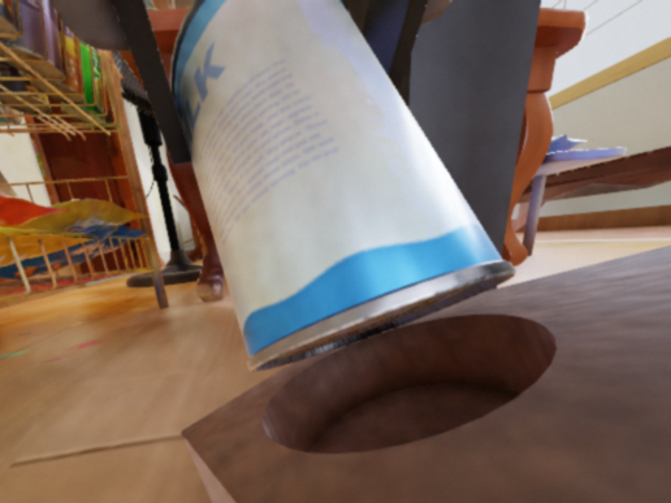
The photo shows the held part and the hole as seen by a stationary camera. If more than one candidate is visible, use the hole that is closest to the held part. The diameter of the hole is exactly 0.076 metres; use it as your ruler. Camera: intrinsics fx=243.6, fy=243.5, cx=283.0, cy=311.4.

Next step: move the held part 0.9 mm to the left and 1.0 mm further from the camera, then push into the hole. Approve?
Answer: No. That move goes the wrong way. Swing the held part's back end 15.0 deg nearer to the camera, pivoting on its leading end. Shift the held part 0.9 mm to the left and 1.0 mm nearer to the camera. Then push it straight in.

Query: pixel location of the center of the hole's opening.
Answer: [376, 365]

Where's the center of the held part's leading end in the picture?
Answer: [365, 333]

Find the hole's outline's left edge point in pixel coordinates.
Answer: [268, 402]

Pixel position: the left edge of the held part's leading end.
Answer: [262, 371]

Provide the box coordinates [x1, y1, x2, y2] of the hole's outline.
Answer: [263, 314, 556, 453]

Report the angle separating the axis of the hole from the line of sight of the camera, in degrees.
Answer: 71.0 deg

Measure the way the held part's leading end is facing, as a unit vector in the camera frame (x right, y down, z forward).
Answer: [0.32, 0.92, -0.25]

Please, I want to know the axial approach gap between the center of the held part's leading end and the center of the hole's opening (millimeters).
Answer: 10.1 mm

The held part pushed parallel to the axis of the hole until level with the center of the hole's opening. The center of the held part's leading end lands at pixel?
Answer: [379, 363]
